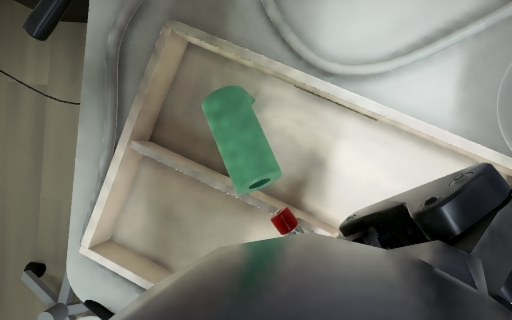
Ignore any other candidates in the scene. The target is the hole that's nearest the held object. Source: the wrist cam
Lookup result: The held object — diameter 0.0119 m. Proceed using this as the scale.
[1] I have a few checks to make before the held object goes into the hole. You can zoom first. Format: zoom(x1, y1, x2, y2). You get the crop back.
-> zoom(210, 130, 320, 240)
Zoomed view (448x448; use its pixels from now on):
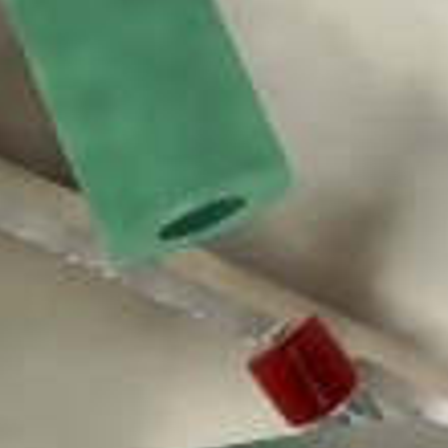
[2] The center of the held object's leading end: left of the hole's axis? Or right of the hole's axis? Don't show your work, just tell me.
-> Right
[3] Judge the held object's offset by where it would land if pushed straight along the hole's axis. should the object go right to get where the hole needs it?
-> no
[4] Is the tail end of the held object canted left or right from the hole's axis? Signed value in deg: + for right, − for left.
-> +14
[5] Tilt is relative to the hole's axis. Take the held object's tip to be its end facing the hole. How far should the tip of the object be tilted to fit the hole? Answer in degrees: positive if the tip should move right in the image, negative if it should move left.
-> +14°
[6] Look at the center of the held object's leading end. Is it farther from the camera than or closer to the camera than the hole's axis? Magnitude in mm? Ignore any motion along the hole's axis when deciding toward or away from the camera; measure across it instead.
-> Can't tell exactly from this view: probably between 8.0 mm closer and 3.0 mm farther. A closer look or another angle would help.
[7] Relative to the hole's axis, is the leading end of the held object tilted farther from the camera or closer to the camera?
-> Closer
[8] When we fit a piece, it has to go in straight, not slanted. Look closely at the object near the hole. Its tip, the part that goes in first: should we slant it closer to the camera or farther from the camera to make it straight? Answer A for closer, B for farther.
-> B
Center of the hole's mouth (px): [202, 218]
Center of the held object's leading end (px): [274, 331]
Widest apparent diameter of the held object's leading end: 89 px
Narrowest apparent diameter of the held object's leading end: 15 px
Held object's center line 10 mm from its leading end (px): [319, 391]
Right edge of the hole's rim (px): [246, 199]
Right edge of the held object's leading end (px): [309, 304]
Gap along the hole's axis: 17.6 mm
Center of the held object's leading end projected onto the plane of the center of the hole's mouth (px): [221, 211]
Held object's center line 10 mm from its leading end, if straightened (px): [305, 402]
